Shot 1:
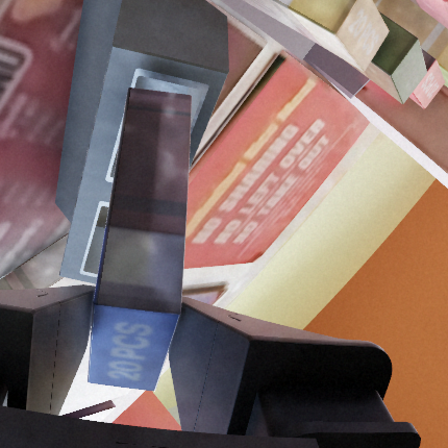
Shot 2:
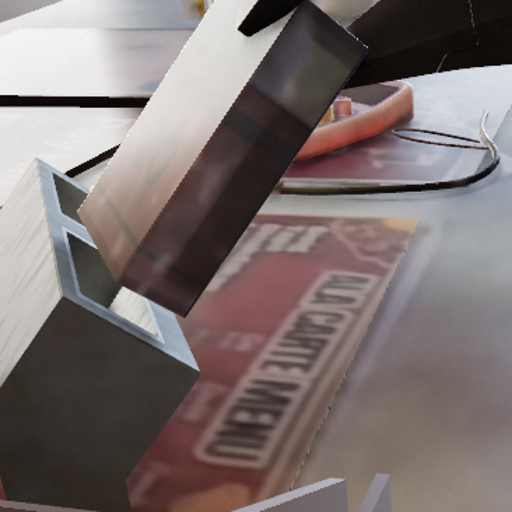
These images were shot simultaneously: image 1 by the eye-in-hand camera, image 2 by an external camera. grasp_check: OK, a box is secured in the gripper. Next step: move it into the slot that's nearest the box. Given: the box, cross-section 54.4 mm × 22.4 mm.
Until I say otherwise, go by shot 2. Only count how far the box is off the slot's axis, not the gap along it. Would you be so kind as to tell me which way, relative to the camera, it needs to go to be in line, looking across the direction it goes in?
Away from the camera
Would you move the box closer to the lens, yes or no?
No
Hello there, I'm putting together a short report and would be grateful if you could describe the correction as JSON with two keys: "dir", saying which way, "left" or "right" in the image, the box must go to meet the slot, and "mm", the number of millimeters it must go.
{"dir": "left", "mm": 1.4}
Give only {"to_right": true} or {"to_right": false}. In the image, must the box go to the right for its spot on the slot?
{"to_right": false}
